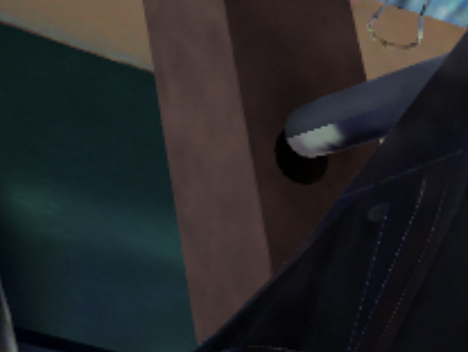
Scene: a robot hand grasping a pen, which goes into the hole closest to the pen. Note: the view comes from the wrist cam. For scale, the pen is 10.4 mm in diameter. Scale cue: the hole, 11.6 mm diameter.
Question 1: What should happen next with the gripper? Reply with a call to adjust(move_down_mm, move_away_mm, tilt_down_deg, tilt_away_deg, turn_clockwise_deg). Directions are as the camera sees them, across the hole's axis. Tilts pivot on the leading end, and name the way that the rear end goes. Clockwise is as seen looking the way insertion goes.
adjust(3.3, -2.4, -6, 6, 0)

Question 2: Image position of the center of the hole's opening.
(302, 154)

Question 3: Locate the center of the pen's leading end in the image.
(304, 132)

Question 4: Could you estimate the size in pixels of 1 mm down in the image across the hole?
5.4

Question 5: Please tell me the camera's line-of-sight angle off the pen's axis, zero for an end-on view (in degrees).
31°

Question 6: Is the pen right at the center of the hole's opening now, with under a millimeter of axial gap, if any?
yes

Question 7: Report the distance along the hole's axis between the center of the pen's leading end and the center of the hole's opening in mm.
0.7 mm

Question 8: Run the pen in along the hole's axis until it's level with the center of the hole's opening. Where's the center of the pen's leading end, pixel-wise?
(303, 133)
